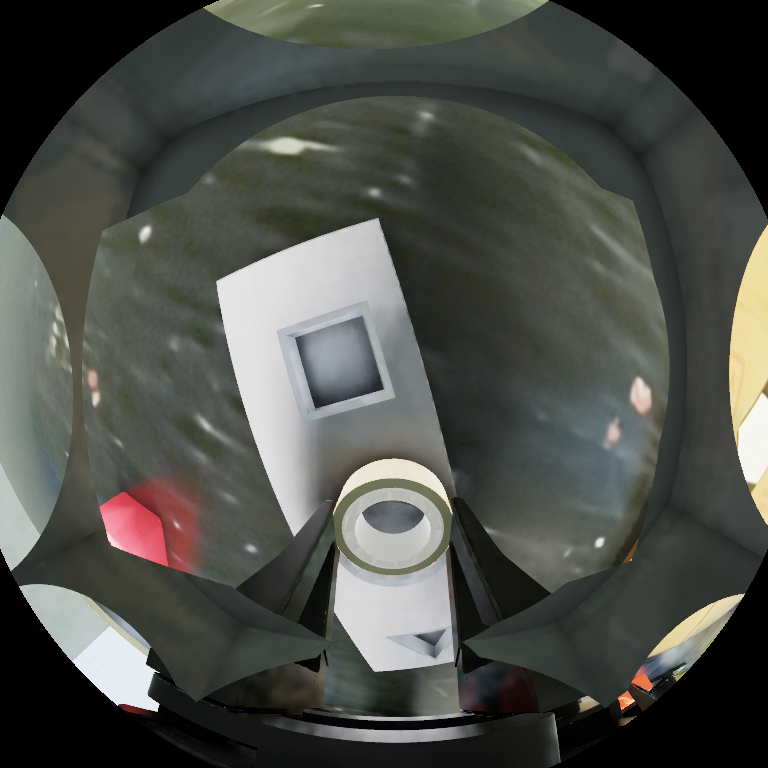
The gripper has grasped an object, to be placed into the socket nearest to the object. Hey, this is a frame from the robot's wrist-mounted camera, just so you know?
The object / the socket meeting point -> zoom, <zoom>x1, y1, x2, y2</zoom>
<zoom>230, 320, 530, 620</zoom>
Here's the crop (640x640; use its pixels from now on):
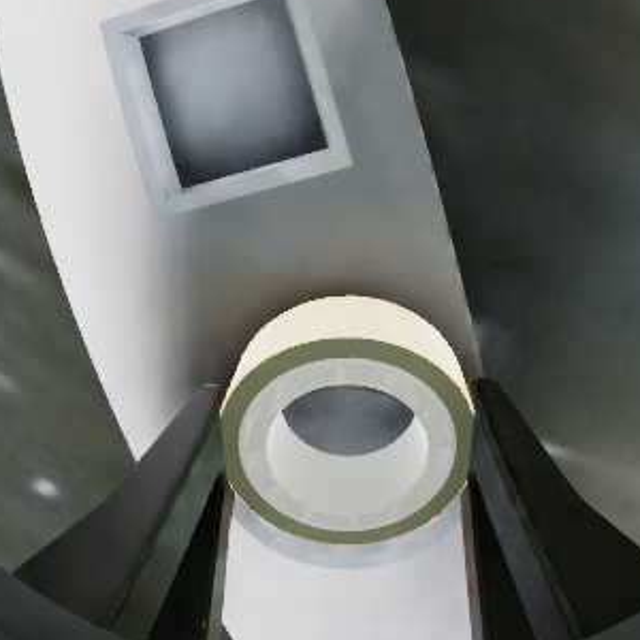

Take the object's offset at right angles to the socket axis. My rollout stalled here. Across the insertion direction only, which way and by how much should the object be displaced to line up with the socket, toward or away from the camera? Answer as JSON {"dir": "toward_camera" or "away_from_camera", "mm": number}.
{"dir": "away_from_camera", "mm": 19.6}

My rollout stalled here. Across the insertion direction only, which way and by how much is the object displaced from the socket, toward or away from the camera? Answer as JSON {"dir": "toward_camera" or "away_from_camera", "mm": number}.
{"dir": "toward_camera", "mm": 19.6}
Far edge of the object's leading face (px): [343, 489]
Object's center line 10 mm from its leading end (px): [347, 429]
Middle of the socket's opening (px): [345, 481]
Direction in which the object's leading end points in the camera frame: [0.04, -0.09, 1.00]
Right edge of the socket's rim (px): [453, 483]
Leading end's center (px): [348, 400]
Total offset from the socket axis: 19.6 mm
